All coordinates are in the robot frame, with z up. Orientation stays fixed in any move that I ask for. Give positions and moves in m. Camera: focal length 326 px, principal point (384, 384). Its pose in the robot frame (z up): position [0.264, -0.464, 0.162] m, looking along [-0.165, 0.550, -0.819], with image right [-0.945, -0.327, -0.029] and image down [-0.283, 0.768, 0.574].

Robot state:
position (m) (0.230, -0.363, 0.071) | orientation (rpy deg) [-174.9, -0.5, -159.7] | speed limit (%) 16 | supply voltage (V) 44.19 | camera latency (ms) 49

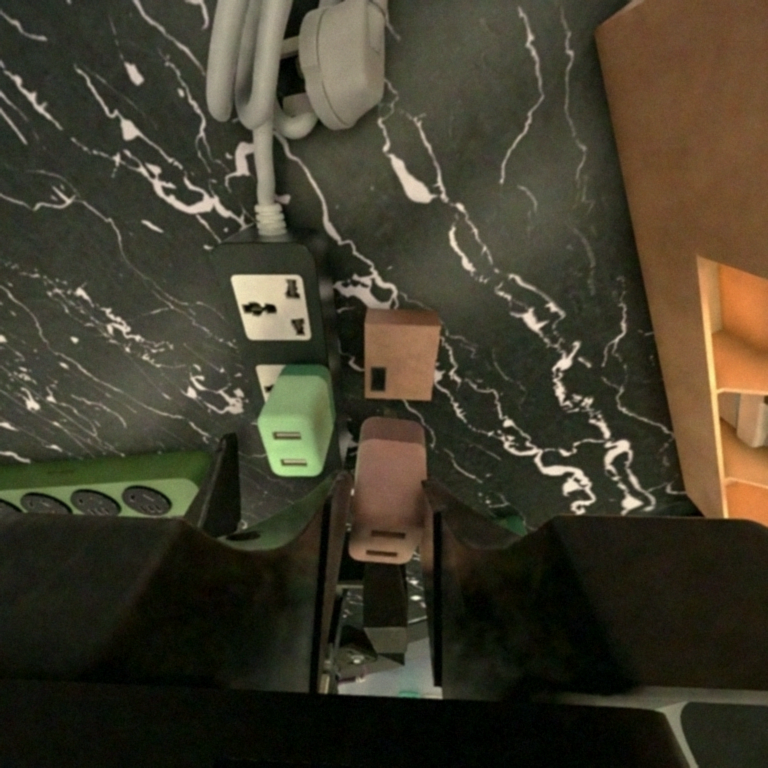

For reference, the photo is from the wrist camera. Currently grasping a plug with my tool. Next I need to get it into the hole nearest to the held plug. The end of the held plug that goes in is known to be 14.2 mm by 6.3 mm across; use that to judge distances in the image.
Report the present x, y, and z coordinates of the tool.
(0.230, -0.363, 0.071)

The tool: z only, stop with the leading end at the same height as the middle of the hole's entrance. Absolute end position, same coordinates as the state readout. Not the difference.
(0.230, -0.363, 0.036)

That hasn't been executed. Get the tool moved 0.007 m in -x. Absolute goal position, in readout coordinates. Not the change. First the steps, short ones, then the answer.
Now at (0.230, -0.363, 0.071)
Move by (-0.007, 0.000, 0.000)
x: 0.230 - 0.007 = 0.223
y: -0.363 + 0.000 = -0.363
z: 0.071 + 0.000 = 0.071
Answer: (0.223, -0.363, 0.071)
